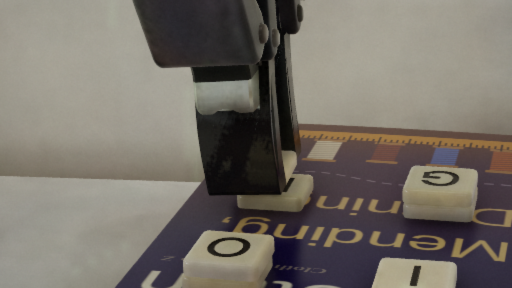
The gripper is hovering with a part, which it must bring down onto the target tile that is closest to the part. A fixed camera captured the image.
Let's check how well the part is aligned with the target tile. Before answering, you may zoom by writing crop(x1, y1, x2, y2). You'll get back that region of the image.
crop(150, 88, 350, 288)
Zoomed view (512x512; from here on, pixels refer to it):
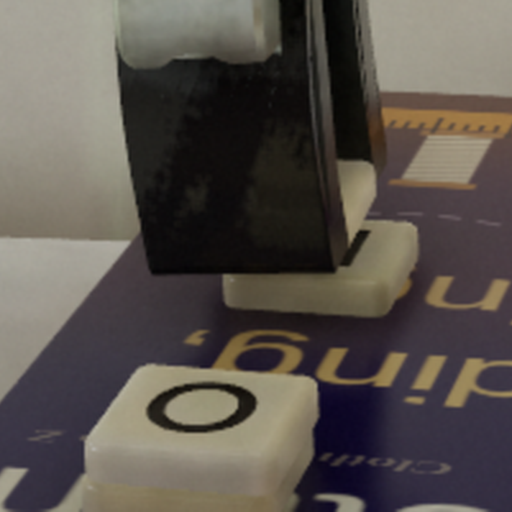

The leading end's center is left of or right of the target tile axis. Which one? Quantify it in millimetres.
5 mm left

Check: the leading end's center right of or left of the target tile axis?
left

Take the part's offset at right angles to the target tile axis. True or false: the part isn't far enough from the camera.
False

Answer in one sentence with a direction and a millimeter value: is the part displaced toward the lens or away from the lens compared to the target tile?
It is displaced 2 mm away from the lens.

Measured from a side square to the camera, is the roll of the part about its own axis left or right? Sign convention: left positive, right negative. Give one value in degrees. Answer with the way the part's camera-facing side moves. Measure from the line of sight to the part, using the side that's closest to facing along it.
14

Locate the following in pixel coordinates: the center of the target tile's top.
(321, 246)

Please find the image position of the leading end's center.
(281, 220)

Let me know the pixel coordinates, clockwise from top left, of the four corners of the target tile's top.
(261, 210), (421, 220), (385, 283), (217, 273)

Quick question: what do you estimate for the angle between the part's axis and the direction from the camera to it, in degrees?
69

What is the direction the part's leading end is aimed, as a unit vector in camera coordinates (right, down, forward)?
[0.05, 0.94, 0.34]

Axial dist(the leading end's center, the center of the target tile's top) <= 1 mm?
no

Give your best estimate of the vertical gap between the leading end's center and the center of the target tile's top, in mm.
3

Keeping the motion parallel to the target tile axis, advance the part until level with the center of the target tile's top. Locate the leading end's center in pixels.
(282, 242)

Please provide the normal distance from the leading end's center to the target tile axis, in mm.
5
